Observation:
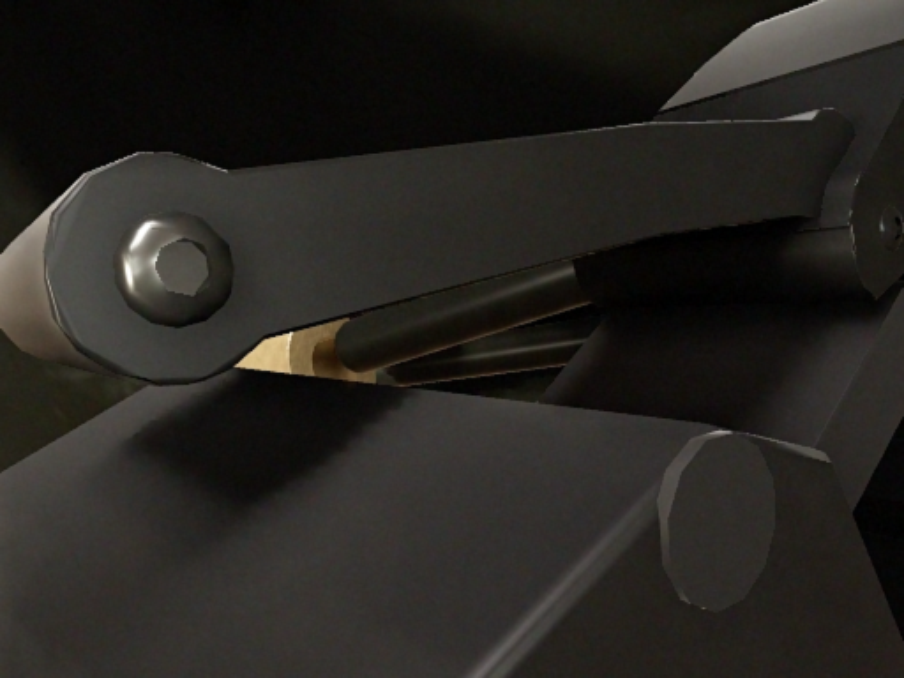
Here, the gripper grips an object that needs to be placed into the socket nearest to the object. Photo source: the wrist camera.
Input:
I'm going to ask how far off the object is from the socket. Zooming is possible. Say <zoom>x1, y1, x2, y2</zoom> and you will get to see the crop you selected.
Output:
<zoom>220, 280, 540, 600</zoom>
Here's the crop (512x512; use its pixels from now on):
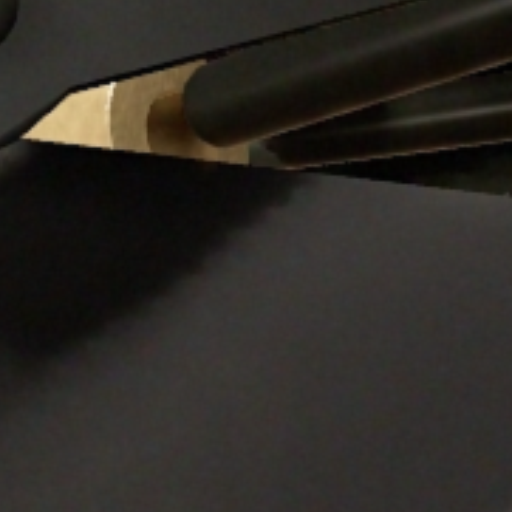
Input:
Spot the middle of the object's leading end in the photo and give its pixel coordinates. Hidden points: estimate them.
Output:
[209, 108]
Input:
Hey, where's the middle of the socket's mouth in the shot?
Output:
[183, 137]
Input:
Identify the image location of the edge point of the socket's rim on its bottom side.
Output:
[198, 186]
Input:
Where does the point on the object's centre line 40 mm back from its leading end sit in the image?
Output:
[426, 34]
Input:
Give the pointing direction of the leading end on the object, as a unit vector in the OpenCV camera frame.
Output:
[-0.79, 0.25, 0.56]
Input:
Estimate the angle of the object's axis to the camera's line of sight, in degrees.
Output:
48.6°
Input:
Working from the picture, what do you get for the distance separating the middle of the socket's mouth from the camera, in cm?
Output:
19.1 cm
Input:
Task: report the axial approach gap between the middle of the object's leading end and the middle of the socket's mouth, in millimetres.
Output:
8.3 mm
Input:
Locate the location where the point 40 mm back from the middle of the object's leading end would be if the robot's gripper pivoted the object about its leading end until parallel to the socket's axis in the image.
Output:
[431, 38]
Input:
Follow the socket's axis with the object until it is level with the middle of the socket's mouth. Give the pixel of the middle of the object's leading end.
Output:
[170, 121]
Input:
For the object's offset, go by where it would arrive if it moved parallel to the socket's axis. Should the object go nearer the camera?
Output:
No
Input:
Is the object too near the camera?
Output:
Yes
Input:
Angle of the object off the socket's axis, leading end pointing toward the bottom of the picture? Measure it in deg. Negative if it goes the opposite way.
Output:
1.0
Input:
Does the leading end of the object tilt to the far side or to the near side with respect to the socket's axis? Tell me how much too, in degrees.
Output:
Far side, 1.4°
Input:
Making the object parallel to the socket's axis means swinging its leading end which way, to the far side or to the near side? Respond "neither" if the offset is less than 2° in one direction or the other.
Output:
neither
